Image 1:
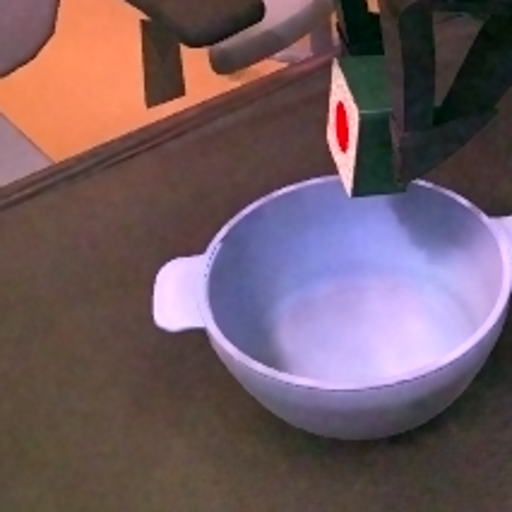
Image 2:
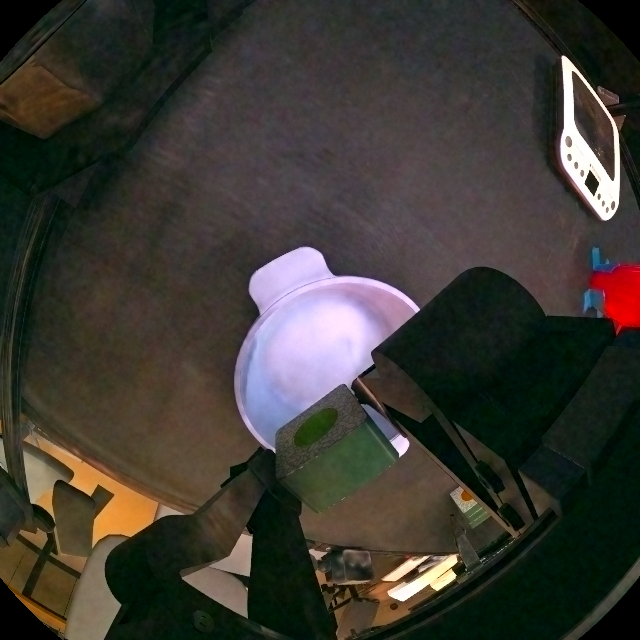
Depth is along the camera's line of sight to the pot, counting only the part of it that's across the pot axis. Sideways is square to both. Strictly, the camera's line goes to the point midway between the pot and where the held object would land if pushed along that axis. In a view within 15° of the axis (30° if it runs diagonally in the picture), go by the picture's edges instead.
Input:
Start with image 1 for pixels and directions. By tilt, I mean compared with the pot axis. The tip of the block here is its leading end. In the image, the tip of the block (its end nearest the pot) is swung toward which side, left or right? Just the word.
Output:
left

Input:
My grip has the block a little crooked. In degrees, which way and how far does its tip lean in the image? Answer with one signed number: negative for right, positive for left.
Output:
9°

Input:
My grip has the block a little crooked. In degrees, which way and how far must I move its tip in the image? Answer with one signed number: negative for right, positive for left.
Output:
-9°

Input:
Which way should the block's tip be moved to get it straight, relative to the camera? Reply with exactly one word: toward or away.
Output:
toward

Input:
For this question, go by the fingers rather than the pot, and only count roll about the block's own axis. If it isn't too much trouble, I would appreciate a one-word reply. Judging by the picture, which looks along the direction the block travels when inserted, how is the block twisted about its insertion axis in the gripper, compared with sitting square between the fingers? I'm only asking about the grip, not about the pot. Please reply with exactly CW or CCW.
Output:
CW

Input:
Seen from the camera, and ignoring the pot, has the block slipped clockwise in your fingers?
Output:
Yes

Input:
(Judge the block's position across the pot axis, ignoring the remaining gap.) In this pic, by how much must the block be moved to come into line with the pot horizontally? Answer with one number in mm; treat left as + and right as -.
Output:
+8.0 mm

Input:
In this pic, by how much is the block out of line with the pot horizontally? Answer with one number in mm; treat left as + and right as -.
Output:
-8.0 mm

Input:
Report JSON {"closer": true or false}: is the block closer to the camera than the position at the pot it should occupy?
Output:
{"closer": false}

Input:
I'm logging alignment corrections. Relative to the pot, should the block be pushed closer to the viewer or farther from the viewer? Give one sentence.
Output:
It should be pushed closer to the viewer.

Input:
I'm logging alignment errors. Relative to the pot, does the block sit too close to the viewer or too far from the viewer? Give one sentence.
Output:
It sits too far from the viewer.
